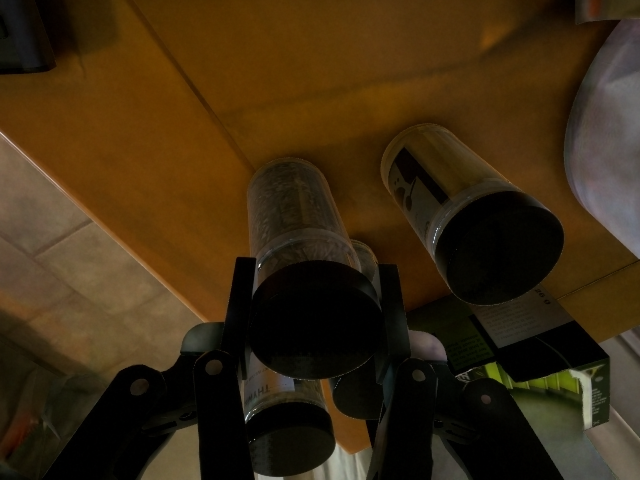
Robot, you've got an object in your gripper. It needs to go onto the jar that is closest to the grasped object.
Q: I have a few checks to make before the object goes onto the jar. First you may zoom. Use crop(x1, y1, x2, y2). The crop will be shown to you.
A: crop(190, 130, 420, 360)
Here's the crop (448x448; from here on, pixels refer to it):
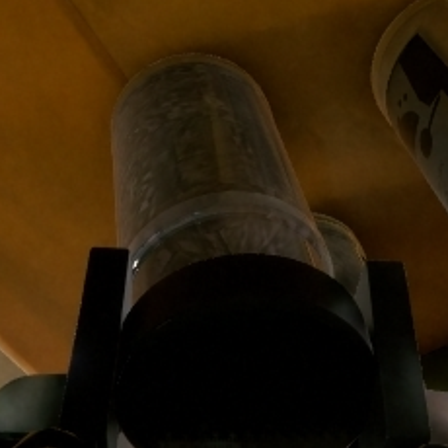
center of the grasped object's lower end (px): (243, 353)
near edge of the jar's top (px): (209, 211)
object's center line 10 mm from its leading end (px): (247, 394)
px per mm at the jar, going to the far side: 3.8
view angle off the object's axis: 43.3°
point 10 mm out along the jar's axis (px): (236, 333)
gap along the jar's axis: 18 mm
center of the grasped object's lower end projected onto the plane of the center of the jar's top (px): (228, 290)

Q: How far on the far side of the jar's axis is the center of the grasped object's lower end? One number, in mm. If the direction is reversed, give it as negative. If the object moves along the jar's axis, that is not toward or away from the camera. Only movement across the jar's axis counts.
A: -2

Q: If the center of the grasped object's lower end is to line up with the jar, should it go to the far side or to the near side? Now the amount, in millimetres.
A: far side, 2 mm

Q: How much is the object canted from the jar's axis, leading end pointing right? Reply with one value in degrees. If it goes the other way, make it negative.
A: 4.7

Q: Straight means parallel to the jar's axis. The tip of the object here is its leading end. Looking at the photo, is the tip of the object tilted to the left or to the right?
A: To the right.
